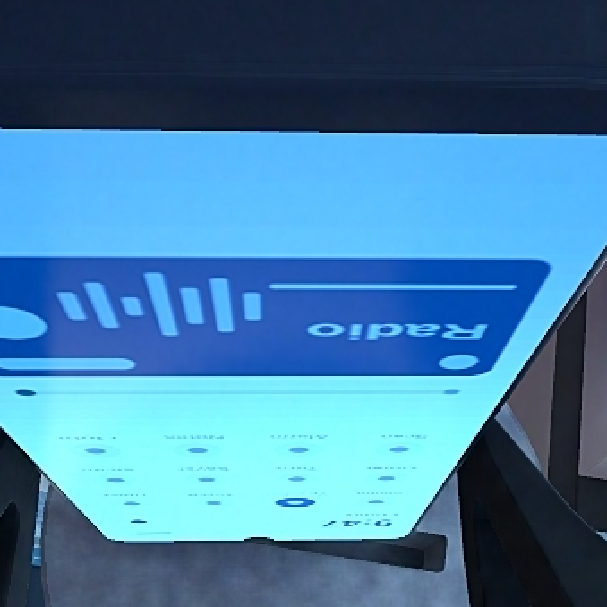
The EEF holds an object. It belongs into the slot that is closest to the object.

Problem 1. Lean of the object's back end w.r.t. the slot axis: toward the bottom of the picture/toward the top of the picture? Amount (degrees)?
2° up
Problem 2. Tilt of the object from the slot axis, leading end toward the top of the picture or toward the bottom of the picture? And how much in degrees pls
2° down
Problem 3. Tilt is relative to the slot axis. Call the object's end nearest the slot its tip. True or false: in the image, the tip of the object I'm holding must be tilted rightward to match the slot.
False
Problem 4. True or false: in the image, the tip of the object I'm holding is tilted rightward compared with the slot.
True
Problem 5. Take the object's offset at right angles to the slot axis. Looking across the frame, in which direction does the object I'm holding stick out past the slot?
To the left.
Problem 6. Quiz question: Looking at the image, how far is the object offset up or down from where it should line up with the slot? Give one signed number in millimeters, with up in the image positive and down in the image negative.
-1.0 mm
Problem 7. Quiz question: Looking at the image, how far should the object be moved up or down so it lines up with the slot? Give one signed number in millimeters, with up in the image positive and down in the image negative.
+1.0 mm
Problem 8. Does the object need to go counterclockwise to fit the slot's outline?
No
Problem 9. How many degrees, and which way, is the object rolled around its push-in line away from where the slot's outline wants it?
9° counterclockwise.
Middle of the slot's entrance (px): [307, 532]
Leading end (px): [259, 524]
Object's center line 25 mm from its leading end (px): [256, 499]
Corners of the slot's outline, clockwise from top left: [170, 489], [447, 536], [444, 574], [162, 528]
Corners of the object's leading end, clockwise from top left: [122, 506], [393, 504], [395, 541], [120, 544]
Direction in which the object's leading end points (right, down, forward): [-0.04, 0.34, 0.94]
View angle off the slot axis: 11°
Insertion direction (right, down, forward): [-0.12, 0.30, 0.95]
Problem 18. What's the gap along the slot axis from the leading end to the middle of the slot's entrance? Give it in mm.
Unclear when looking along the axis: about 3 to 27 mm. A side view would help.
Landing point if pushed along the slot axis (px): [255, 535]
